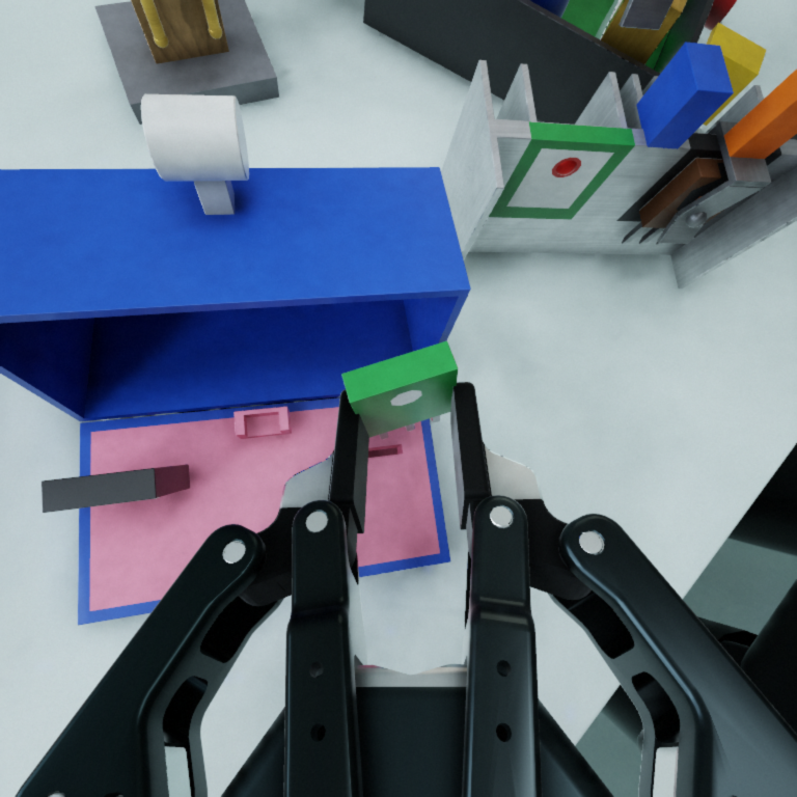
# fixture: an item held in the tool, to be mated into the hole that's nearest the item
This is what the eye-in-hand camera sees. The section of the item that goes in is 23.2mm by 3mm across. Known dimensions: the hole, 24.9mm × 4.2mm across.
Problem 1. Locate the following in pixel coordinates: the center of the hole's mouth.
(373, 452)

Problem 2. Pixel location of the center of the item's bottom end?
(410, 429)

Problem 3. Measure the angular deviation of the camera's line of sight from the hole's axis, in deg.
8

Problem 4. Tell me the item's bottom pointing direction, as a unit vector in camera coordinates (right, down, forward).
[0.08, 0.35, 0.93]

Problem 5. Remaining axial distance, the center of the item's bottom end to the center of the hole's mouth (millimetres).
Unclear from nearly end-on: about 13 to 33 mm. A side view would settle it.

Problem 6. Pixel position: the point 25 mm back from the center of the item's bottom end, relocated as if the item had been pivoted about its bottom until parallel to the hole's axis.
(424, 417)

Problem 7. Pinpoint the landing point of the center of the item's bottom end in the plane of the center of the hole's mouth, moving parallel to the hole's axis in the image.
(402, 436)

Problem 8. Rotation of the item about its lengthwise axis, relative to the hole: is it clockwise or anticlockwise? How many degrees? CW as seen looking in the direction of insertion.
9° anticlockwise

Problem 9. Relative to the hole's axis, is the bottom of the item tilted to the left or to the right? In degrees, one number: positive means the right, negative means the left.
13

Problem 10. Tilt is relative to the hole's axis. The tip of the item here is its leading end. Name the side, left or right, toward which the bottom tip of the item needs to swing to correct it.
left

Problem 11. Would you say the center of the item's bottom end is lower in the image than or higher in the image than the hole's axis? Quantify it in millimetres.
6.9 mm higher

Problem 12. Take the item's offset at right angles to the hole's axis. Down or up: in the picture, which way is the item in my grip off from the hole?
up

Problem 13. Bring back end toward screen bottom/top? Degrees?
Toward screen bottom, 8°

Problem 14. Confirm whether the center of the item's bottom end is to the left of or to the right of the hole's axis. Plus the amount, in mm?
12.3 mm right

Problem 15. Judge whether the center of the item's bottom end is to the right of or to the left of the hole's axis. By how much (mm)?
12.3 mm right

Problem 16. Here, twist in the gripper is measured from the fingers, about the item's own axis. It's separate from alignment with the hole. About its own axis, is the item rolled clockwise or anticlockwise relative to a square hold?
anticlockwise
